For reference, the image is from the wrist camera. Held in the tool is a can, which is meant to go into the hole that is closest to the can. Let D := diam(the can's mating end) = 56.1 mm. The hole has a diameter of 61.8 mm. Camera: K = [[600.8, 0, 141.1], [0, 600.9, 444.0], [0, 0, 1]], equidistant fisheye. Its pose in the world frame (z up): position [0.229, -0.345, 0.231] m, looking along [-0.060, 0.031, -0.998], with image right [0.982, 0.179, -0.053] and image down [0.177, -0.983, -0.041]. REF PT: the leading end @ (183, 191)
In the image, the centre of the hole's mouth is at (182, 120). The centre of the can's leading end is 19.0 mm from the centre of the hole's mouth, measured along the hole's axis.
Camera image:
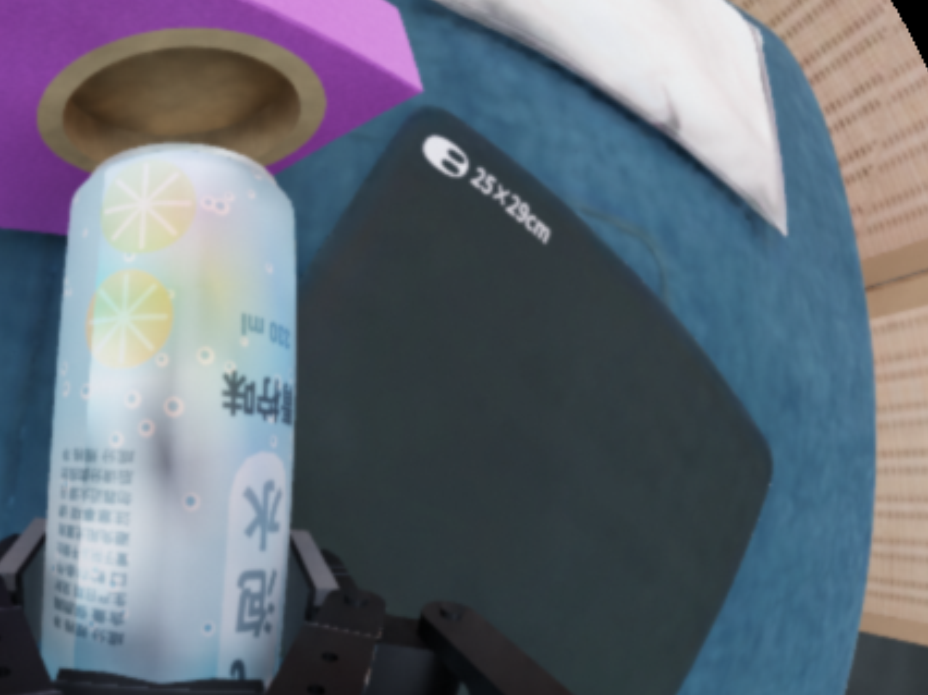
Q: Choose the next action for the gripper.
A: Tilt the can's back end 5.9° right, pivoting on its leading end. Shift the can 4.5 mm towards the camera. Then slide it straight in.
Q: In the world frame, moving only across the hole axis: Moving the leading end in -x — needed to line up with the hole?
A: no
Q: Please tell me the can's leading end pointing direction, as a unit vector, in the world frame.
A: [-0.12, 0.99, -0.02]
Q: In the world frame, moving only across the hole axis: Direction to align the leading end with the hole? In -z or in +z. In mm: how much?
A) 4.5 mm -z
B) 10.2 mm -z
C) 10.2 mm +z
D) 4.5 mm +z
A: D
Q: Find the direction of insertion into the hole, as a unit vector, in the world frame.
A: [-0.22, 0.97, 0.00]
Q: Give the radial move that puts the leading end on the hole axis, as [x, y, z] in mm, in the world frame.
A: [0.9, 0.2, 4.5]
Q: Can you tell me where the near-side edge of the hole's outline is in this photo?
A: (175, 46)
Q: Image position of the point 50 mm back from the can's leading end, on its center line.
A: (173, 383)
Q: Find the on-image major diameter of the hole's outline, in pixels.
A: 239 px
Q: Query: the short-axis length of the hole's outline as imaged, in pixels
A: 126 px
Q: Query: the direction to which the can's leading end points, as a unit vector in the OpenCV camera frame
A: [0.06, -1.00, 0.06]
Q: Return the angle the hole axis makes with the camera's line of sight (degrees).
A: 56.9°
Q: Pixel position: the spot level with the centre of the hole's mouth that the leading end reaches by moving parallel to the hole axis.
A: (178, 129)
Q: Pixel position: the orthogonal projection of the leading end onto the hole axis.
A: (187, 183)
